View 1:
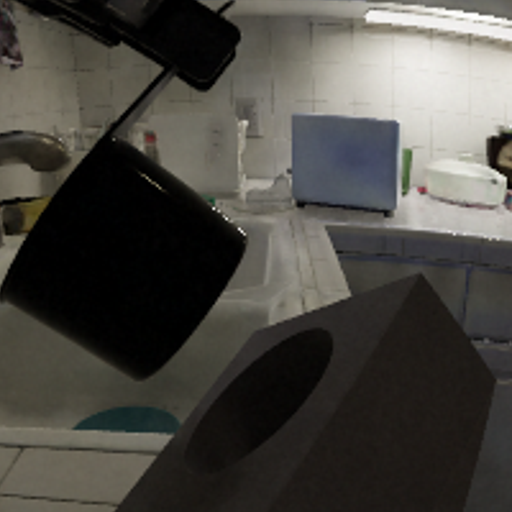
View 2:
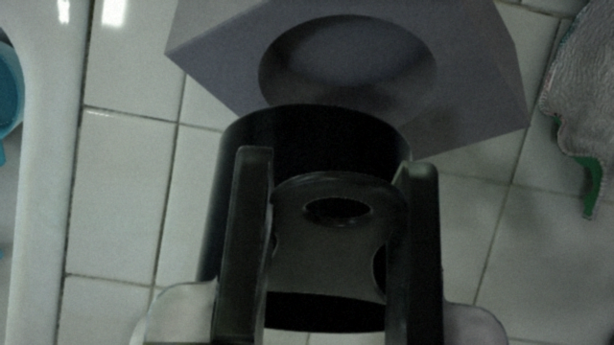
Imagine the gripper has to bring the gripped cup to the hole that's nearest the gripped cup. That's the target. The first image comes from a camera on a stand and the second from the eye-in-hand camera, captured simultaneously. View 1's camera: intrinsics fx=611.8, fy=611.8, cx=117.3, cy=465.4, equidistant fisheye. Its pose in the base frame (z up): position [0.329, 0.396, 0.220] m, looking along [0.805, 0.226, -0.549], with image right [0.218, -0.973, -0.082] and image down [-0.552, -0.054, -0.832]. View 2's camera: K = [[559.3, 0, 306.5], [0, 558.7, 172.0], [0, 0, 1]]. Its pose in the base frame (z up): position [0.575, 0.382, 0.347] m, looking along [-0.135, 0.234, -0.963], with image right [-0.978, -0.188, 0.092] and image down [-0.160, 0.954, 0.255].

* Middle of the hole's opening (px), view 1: (255, 398)
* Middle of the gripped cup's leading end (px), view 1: (194, 309)
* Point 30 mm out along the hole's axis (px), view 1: (199, 342)
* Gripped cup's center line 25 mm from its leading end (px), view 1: (139, 270)
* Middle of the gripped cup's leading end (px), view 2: (315, 149)
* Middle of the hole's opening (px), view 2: (346, 84)
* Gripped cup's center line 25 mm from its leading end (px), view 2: (310, 212)
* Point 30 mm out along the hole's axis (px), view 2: (345, 142)
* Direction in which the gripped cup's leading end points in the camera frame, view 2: [0.07, -0.91, 0.41]
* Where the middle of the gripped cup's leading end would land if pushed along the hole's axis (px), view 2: (320, 73)
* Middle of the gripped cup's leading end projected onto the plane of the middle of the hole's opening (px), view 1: (262, 378)

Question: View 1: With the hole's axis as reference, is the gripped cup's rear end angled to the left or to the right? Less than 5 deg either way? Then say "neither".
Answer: Left

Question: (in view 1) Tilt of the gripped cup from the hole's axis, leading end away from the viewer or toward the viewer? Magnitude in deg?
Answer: 1 deg toward

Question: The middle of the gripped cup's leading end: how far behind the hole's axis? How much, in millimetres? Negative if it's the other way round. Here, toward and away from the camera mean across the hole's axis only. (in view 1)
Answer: 10.4

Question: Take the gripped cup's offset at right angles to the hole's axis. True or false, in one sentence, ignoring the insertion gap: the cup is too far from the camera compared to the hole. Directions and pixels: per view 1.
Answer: True, it is too far from the camera.

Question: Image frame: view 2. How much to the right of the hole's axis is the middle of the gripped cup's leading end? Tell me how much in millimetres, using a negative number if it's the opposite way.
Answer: -11.2
